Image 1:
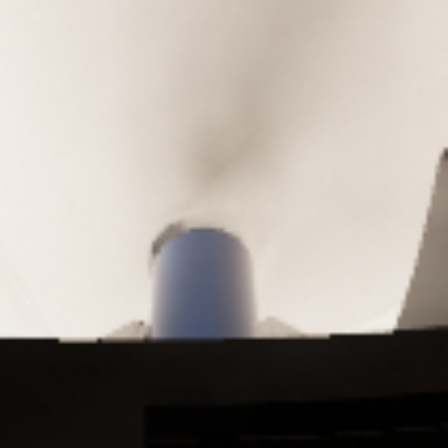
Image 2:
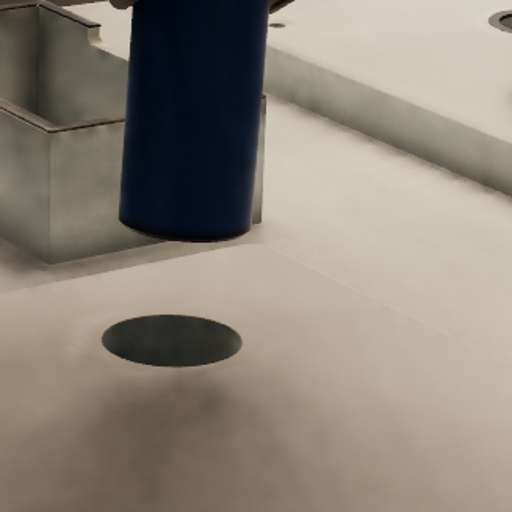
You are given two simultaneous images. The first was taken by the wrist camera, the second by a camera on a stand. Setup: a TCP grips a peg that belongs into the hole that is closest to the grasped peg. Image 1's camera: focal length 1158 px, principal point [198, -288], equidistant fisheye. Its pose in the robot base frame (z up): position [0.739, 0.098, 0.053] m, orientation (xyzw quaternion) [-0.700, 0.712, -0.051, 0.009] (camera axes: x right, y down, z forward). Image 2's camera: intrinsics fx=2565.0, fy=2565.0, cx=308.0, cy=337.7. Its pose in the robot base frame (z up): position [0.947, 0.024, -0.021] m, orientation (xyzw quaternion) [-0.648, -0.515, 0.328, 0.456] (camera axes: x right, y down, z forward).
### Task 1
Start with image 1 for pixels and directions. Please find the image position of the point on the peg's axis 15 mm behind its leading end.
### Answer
[204, 313]
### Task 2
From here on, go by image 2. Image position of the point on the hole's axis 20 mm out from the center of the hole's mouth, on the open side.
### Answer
[176, 185]
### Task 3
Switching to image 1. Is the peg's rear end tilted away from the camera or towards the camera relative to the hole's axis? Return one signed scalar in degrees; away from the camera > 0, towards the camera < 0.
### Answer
4
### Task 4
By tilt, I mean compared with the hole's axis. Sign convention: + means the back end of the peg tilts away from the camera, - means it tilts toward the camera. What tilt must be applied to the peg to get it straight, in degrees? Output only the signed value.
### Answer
-4
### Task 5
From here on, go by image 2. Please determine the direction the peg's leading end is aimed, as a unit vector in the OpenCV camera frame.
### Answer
[-0.09, 0.95, 0.29]
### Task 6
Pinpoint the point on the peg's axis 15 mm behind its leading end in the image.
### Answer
[193, 102]
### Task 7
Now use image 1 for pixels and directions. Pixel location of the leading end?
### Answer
[204, 269]
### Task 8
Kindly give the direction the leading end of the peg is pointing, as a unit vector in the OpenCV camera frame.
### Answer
[0.00, 0.01, 1.00]
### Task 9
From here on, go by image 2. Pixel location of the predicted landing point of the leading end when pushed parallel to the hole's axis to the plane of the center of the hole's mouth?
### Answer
[181, 355]
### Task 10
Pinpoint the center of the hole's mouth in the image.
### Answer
[172, 339]
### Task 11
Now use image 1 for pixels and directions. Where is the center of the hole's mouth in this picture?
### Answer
[198, 261]
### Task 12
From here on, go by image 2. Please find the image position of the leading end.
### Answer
[184, 226]
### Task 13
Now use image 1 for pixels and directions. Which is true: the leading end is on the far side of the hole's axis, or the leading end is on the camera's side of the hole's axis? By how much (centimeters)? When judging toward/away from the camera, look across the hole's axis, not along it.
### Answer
0.52 cm to the camera's side
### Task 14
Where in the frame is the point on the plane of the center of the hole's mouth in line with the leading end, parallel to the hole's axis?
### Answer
[197, 233]
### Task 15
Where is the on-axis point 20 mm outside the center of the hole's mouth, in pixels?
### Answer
[206, 307]
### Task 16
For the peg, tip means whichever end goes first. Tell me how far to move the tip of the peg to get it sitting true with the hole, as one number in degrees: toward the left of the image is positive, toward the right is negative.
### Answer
4°
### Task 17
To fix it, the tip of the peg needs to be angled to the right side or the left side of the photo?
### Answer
It needs to be angled to the left side.
